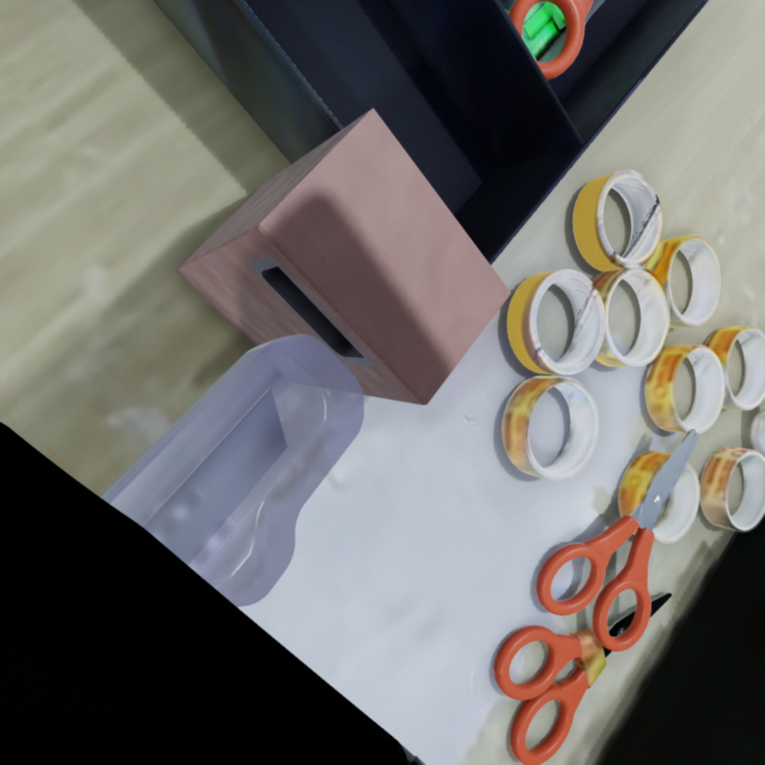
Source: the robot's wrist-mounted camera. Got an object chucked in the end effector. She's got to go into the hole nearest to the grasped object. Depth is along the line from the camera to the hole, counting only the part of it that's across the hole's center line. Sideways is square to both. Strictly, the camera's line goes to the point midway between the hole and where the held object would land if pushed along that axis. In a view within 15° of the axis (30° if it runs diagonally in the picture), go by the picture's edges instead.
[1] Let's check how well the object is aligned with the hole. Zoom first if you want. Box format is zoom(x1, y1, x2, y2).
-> zoom(80, 200, 510, 630)
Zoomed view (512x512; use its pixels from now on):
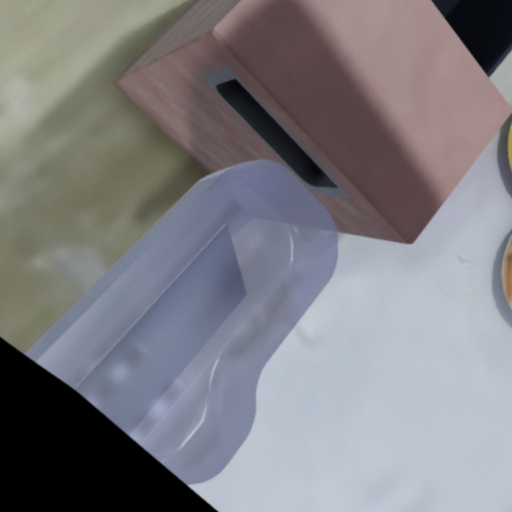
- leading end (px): (294, 197)
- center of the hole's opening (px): (275, 137)
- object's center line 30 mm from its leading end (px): (158, 354)
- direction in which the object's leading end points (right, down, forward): [0.53, -0.68, 0.50]
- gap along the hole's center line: 6.6 mm
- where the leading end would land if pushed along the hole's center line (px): (321, 165)
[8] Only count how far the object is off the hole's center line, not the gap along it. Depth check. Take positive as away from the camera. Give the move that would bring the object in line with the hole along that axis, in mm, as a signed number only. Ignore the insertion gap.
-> +4.6
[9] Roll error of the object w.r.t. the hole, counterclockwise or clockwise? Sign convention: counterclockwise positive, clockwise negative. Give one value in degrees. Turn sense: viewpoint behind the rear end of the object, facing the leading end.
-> 1
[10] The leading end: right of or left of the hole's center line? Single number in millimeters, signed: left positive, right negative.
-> -8.2
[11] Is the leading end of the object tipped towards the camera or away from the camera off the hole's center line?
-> away
